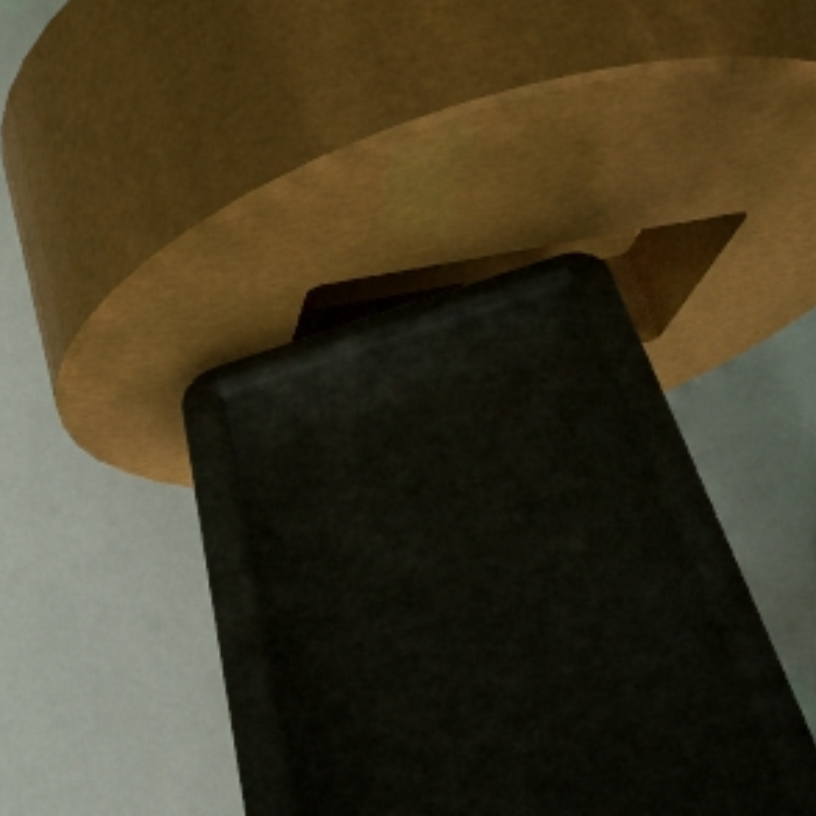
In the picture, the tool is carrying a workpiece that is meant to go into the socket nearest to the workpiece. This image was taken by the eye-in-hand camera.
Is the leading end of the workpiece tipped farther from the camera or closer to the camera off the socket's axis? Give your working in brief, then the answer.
If it were straight, the workpiece would be seen about 70° from end-on
It's seen about 47° from end-on
Its rear end leans 70 - 47 = 23° closer to the camera, so its leading end points farther from the camera
Final answer: Farther
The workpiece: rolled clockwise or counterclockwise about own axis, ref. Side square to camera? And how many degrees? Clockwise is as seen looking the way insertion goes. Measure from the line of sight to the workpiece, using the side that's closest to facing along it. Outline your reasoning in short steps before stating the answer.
Across its leading end, its midline runs from (231, 459) to (607, 338)
Square to the camera, that would run from (229, 454) to (608, 343)
So it's rolled about 2° counterclockwise
Final answer: Counterclockwise, 2°
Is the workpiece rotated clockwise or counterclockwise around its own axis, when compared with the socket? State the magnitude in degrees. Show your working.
Across its leading end, its midline runs from (231, 459) to (607, 338)
Matched to the socket, that would run from (222, 414) to (606, 384)
So it's rolled about 19° counterclockwise
Final answer: Counterclockwise, 19°
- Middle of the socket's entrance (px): (501, 316)
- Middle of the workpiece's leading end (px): (418, 399)
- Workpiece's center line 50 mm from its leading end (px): (526, 768)
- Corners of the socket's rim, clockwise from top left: (308, 286), (751, 210), (657, 340), (269, 414)
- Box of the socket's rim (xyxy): [269, 210, 751, 414]
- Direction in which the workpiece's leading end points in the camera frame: [-0.19, -0.67, 0.72]
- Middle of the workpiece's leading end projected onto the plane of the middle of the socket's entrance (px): (402, 345)
